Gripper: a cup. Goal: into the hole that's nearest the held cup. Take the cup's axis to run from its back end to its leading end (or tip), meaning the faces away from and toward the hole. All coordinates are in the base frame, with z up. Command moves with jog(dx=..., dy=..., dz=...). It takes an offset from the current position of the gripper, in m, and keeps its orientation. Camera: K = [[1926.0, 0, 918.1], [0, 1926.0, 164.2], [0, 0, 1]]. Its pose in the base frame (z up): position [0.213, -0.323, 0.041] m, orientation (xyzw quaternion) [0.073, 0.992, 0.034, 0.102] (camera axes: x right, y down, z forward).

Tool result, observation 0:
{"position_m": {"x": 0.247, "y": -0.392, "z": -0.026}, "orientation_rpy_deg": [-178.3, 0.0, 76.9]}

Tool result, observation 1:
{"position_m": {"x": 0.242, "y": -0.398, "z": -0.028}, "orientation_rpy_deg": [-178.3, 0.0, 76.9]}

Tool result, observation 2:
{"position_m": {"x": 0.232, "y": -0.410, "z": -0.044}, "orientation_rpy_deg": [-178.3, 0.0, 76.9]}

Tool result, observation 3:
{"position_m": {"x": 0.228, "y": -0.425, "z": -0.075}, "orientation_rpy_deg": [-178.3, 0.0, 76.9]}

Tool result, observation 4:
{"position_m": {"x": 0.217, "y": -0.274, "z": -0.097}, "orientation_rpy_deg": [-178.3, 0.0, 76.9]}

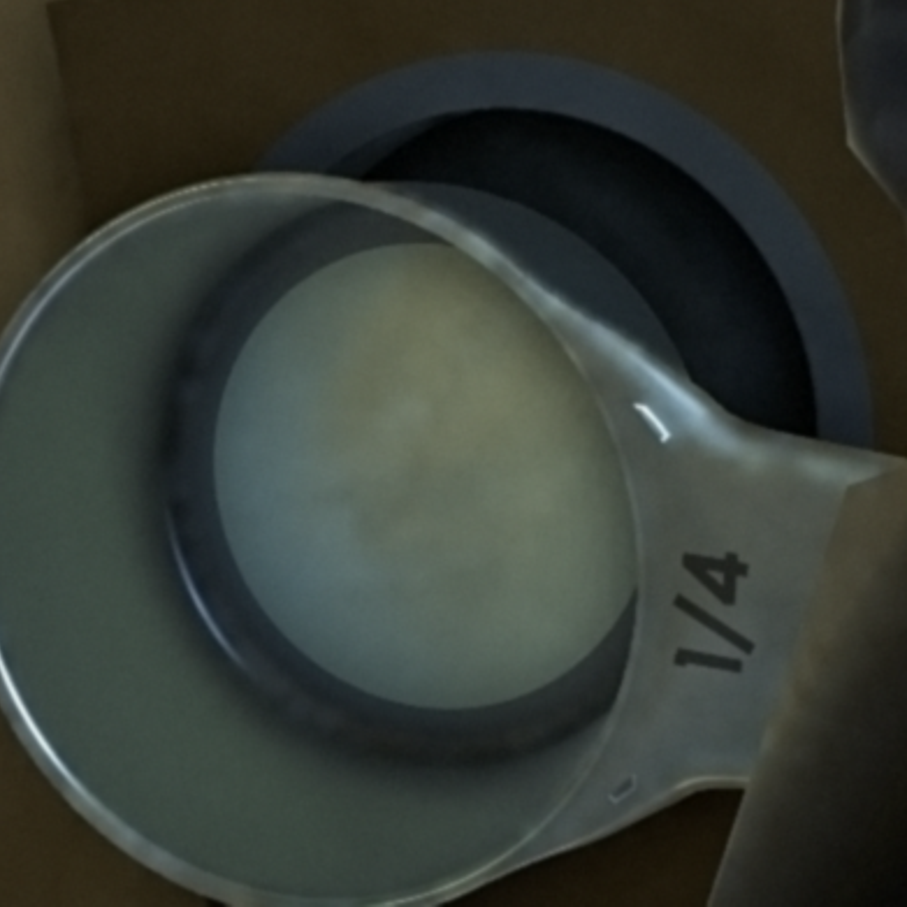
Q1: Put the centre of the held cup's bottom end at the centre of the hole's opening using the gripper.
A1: jog(dx=-0.008, dy=-0.004, dz=0.000)
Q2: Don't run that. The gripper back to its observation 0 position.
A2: jog(dx=0.030, dy=-0.118, dz=0.071)
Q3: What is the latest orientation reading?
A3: [-178.3, 0.0, 76.9]
